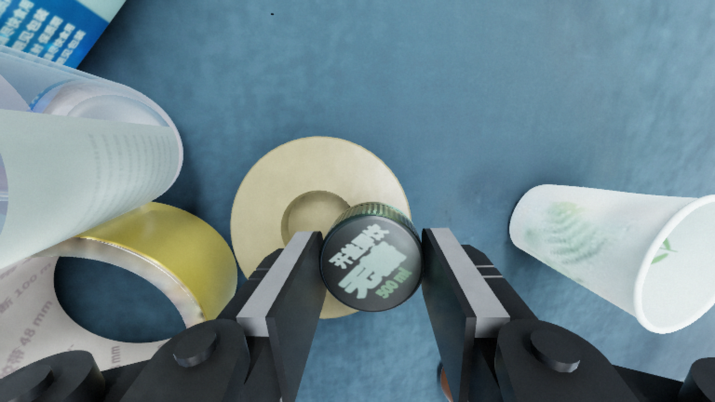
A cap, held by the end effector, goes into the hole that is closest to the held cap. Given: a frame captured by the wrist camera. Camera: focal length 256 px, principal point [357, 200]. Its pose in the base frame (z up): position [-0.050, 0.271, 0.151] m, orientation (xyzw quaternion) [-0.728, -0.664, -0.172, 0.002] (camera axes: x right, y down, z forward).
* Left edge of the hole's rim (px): [280, 228]
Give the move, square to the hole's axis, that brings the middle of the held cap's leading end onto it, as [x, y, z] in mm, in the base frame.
[-3.4, -21.1, -7.4]
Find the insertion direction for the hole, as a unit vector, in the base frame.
[0.21, 0.29, -0.93]
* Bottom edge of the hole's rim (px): [319, 267]
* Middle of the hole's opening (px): [318, 229]
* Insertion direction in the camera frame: [0.06, -0.05, 1.00]
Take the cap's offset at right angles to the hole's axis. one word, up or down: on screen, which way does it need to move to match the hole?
up
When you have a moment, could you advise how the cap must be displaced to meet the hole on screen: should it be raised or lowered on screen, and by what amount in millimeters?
Raised, 2.4 mm
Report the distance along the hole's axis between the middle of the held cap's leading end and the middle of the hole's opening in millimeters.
Unclear from nearly end-on: roughly 13 to 25 mm. A side view would settle it.
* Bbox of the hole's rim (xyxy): [280, 190, 357, 267]
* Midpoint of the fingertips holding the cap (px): [372, 269]
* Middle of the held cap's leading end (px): [372, 245]
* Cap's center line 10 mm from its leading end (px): [372, 258]
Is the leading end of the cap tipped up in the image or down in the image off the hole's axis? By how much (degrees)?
9 degrees up
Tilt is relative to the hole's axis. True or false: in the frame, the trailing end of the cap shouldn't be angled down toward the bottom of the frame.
True
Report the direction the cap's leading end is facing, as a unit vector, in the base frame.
[0.04, 0.31, -0.95]
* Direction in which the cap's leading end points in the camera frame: [0.07, -0.21, 0.98]
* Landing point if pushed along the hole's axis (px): [372, 235]
